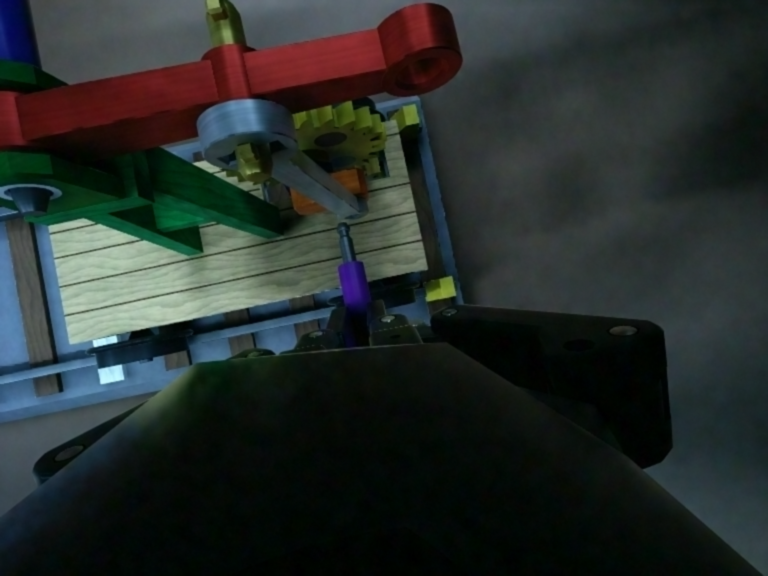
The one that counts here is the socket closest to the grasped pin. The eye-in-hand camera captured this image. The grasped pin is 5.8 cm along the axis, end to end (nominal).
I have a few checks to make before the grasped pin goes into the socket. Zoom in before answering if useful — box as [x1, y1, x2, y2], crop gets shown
[290, 190, 400, 300]
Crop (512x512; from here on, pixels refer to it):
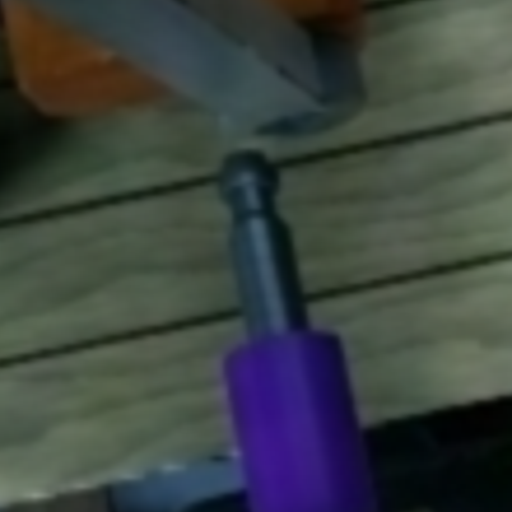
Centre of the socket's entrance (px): (294, 123)
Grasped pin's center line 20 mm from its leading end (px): (283, 354)
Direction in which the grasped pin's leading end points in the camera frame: [-0.21, -0.95, 0.24]
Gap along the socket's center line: 3.3 mm
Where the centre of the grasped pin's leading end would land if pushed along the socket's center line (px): (236, 124)
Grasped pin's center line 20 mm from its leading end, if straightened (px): (286, 363)
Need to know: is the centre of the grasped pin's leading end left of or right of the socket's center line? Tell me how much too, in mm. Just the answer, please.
Left, 5.6 mm
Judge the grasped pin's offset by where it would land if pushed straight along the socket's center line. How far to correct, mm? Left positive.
-5.6 mm
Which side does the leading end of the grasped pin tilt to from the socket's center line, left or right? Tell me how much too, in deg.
0°
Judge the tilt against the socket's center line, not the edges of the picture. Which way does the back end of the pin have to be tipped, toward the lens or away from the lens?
Away from the lens
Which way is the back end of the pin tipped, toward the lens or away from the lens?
Toward the lens
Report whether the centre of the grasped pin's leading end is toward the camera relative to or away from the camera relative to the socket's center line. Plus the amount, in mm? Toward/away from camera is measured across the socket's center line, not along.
Unclear from this view: probably between 12.0 mm toward and 2.0 mm toward. I'd look again from closer, or from another side.
